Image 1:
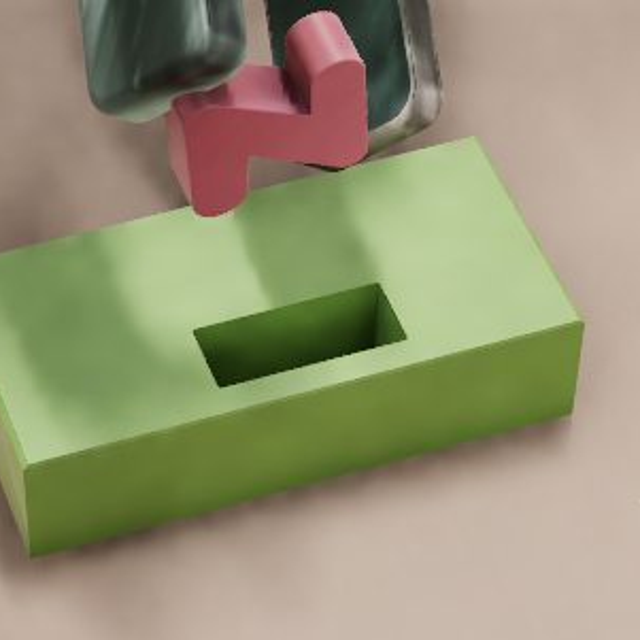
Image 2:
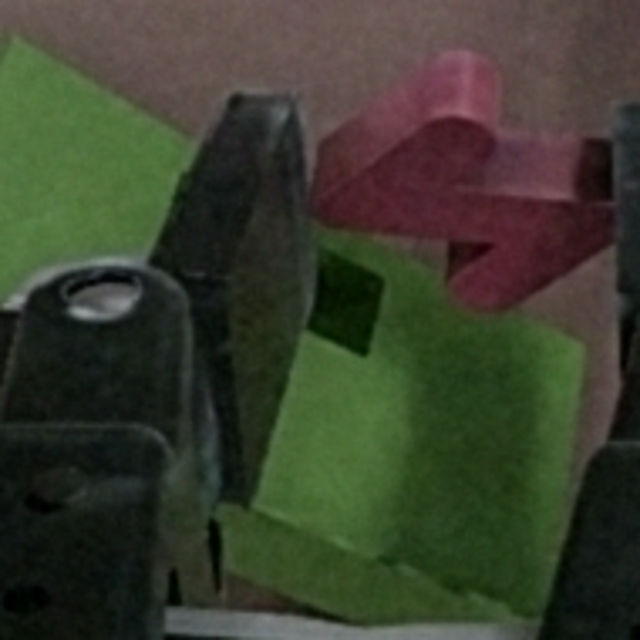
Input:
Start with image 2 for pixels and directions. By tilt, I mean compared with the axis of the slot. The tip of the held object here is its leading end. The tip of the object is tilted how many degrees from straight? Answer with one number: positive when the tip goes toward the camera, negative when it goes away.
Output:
+10°
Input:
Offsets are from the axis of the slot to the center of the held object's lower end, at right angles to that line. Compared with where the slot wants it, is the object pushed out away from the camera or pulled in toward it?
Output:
Pulled in
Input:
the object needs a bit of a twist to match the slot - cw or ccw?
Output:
cw
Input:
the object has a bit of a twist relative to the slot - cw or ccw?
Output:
ccw
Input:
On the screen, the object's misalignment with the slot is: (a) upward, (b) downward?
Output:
(b) downward
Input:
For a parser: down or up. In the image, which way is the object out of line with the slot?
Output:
down
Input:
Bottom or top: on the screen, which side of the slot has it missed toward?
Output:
bottom
